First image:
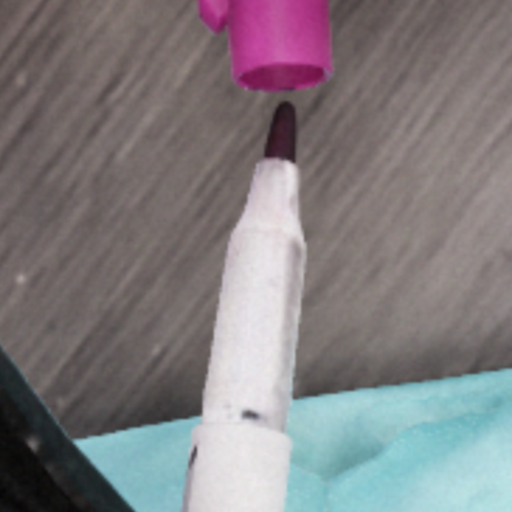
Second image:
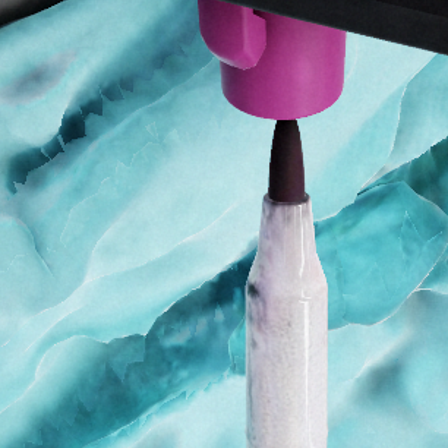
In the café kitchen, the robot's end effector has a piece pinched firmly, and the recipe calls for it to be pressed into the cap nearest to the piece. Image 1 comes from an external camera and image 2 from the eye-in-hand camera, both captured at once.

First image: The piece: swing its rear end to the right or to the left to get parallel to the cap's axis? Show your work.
Leading end at [286, 102]
30 mm back along its center line: [251, 372]
If it were straight, that would be at [309, 383]
The difference has a component of 56.3 px to the left
At about 9.73 px/mm, that's 56.3 / 9.73 = 5.8 mm
Its rear end leans asin(5.8 / 30) = 11° that way, so its leading end points to the right
Answer: right

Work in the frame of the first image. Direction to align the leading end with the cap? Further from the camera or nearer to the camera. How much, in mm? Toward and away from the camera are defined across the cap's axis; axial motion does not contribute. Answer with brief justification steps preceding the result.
The first image: leading end at [286, 102], cap at [282, 78]
The second image: leading end at [286, 115], cap at [282, 87]
Let g be the gap along the axis, d the offset away from the first image's camera, and s the offset to the right in the first image
s ≈ 0.2 mm
In the first image it looks 2.5 mm out along the axis: 0.96 g + 0.27 d = 2.5
In the second image it looks 0.4 mm across the axis (right is positive): -0.7 d + 0.71 s = 0.4
Solving: g = 2.7 mm, d = -0.4 mm
Answer: further, 0.4 mm

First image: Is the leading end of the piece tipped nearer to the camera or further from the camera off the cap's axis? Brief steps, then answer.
If it were straight, the piece would be seen about 75° from end-on
It's seen about 64° from end-on
Its rear end leans 75 - 64 = 11° nearer to the camera, so its leading end points further from the camera
Answer: further

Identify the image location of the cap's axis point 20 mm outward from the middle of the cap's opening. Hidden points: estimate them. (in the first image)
[297, 264]

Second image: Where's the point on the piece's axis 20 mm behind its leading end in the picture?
[286, 319]

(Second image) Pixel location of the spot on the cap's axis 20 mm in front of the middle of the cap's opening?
[283, 268]

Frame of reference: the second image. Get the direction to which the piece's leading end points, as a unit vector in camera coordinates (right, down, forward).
[-0.01, -0.82, -0.57]

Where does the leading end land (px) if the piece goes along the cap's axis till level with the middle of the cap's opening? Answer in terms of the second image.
[286, 87]

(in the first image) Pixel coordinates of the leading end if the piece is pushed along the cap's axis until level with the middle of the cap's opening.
[284, 77]

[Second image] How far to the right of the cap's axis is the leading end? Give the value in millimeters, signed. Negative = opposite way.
0.4
